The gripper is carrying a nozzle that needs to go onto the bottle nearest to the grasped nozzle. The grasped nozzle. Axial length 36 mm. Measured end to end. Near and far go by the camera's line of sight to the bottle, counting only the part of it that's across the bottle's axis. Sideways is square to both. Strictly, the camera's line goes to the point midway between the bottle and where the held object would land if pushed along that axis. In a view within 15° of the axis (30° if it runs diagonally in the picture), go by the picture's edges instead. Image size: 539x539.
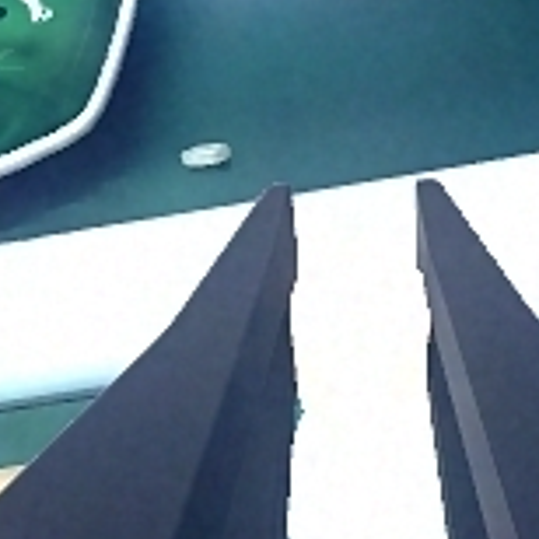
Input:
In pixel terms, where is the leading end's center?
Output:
(363, 377)

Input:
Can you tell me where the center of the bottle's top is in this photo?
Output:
(412, 424)

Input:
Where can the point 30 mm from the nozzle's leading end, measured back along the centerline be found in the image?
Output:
(349, 240)

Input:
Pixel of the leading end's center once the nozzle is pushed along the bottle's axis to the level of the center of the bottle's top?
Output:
(368, 389)

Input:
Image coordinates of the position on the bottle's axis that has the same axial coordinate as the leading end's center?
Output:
(407, 413)

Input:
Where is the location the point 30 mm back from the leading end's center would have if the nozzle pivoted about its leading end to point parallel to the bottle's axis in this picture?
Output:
(315, 271)

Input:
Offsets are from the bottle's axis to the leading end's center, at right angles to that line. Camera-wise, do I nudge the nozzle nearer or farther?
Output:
nearer

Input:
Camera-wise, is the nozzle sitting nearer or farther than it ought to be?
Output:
farther

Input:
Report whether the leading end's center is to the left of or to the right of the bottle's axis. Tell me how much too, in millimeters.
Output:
left, 3.4 mm

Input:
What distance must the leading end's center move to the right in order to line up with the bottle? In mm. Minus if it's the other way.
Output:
3.4

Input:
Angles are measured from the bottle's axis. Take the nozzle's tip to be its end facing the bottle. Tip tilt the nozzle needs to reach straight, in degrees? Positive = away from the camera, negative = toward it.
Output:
+3°

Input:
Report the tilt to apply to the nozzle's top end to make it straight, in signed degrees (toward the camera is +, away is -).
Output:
+3°

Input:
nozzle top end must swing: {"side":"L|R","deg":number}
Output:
{"side":"L","deg":9}
